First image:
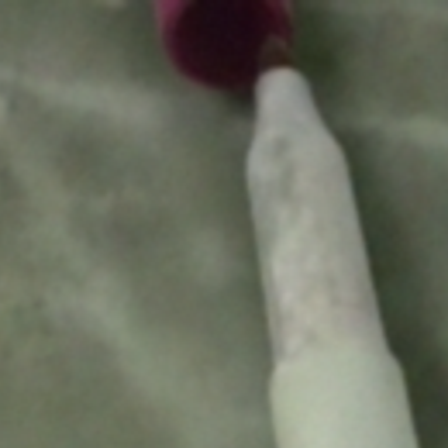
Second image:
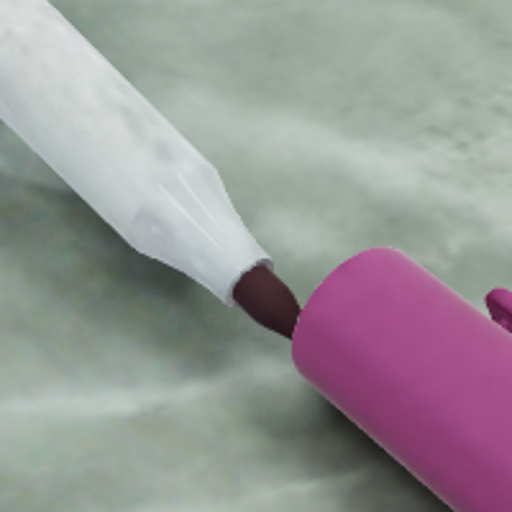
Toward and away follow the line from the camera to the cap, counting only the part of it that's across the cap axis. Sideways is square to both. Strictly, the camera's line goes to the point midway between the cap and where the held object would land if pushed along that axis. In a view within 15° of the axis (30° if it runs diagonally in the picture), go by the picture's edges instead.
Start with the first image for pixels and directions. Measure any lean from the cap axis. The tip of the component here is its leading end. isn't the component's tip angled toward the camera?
no
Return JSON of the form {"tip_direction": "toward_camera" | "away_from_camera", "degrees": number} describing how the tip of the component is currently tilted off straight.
{"tip_direction": "away_from_camera", "degrees": 8}
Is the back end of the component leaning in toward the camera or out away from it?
toward
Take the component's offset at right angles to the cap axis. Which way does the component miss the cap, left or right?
right
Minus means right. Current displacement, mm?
-3.5 mm
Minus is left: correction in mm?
-3.5 mm
